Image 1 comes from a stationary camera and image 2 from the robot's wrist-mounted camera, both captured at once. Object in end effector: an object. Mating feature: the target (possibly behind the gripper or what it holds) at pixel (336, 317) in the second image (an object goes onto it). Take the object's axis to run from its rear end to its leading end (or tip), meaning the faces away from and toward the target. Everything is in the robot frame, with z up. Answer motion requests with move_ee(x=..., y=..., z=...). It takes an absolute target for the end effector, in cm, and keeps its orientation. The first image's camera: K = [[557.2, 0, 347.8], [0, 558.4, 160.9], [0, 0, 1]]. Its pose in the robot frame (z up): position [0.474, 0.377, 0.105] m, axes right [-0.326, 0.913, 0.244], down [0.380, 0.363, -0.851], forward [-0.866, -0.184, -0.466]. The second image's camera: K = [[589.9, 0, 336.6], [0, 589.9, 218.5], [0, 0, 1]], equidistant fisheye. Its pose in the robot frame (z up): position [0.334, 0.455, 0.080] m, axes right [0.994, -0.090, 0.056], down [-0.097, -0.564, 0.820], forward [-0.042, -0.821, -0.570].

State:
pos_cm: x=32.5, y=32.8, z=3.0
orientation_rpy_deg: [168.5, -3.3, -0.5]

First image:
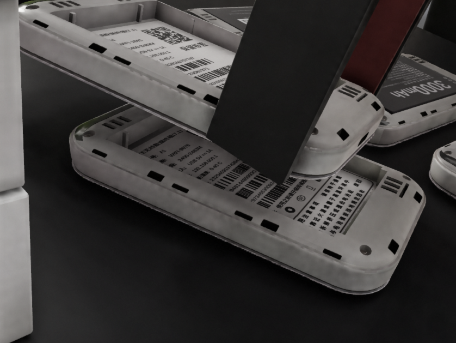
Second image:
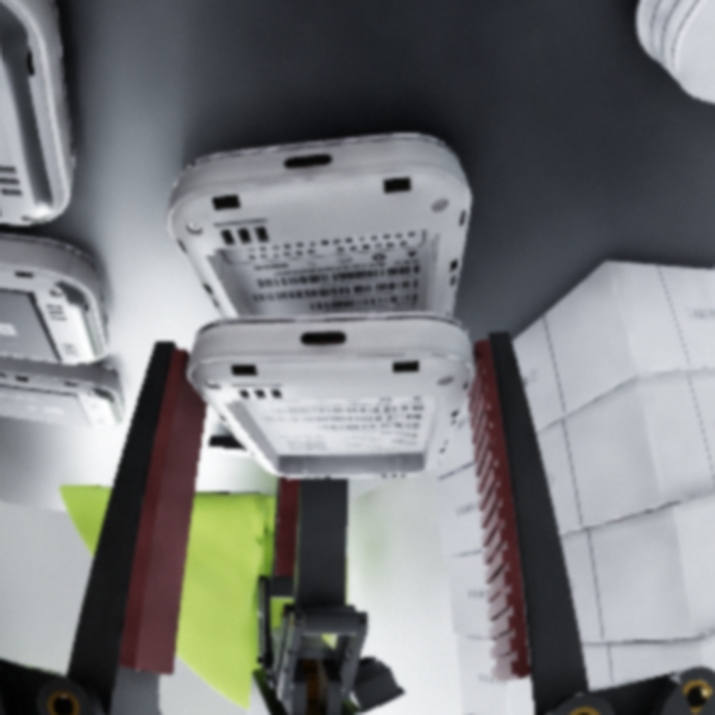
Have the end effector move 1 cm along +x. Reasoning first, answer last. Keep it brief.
Now at x=32.5, y=32.8, z=3.0
Move by x=1.0, y=0.0, z=0.0
x: 32.5 + 1.0 = 33.5
y: 32.8 + 0.0 = 32.8
z: 3.0 + 0.0 = 3.0
Final answer: move_ee(x=33.5, y=32.8, z=3.0)
